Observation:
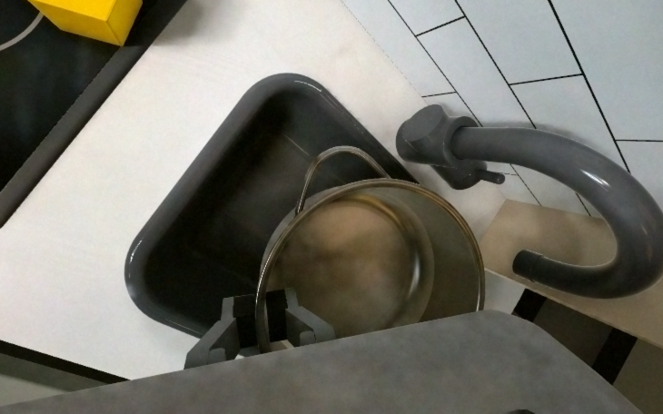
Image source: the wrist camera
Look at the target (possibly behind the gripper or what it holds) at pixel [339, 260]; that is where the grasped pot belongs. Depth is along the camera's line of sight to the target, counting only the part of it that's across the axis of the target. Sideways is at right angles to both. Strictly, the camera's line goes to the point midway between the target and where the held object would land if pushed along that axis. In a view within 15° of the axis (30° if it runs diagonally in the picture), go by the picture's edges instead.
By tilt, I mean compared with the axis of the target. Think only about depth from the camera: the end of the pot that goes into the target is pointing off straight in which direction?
Away from the camera
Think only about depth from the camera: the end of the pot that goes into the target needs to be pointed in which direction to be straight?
Toward the camera
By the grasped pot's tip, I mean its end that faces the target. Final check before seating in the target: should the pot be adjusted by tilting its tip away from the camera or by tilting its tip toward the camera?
It should be adjusted by tilting its tip 12° toward the camera.
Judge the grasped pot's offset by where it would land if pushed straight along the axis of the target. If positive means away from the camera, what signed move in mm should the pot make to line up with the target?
+11.1 mm
